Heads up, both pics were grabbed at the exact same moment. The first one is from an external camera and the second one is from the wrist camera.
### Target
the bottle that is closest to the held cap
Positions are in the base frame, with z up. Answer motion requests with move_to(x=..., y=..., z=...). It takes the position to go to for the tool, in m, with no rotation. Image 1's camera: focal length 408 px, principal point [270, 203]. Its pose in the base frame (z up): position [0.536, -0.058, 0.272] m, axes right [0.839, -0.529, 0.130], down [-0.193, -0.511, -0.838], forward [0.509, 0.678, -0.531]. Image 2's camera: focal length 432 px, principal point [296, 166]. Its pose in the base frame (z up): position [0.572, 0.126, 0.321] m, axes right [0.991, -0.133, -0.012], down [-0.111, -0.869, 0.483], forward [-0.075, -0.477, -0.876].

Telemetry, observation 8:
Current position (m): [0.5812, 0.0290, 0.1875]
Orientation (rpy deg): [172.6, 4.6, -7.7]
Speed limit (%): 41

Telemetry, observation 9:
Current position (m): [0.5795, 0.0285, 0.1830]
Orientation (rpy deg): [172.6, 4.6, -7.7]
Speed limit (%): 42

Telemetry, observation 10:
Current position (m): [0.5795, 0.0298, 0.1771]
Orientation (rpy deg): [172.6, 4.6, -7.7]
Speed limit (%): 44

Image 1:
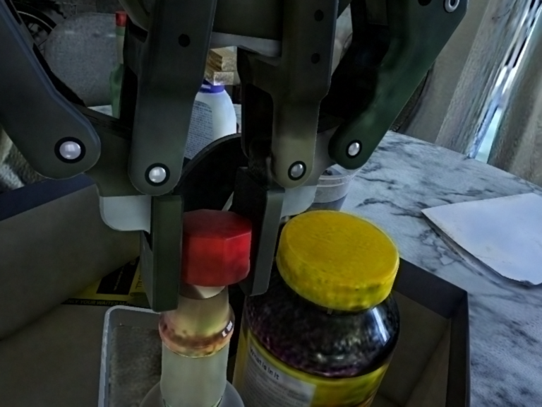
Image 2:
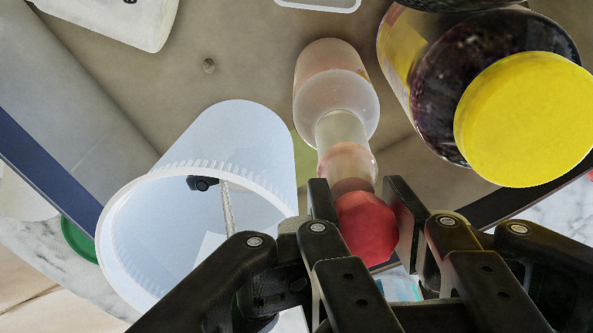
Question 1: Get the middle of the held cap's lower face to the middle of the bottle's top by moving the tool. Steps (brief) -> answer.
Now at [0.5795, 0.0298, 0.1771]
Move by [-0.0007, 0.0052, -0.0092]
x: 0.5795 - 0.0007 = 0.5788
y: 0.0298 + 0.0052 = 0.0350
z: 0.1771 - 0.0092 = 0.1679
So: move_to(x=0.5788, y=0.0350, z=0.1679)
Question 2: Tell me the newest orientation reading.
[172.6, 4.6, -7.7]
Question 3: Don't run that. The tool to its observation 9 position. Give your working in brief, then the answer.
Now at [0.5795, 0.0298, 0.1771]
Move by [0.0000, -0.0013, 0.0059]
x: 0.5795 + 0.0000 = 0.5795
y: 0.0298 - 0.0013 = 0.0285
z: 0.1771 + 0.0059 = 0.1830
So: move_to(x=0.5795, y=0.0285, z=0.1830)
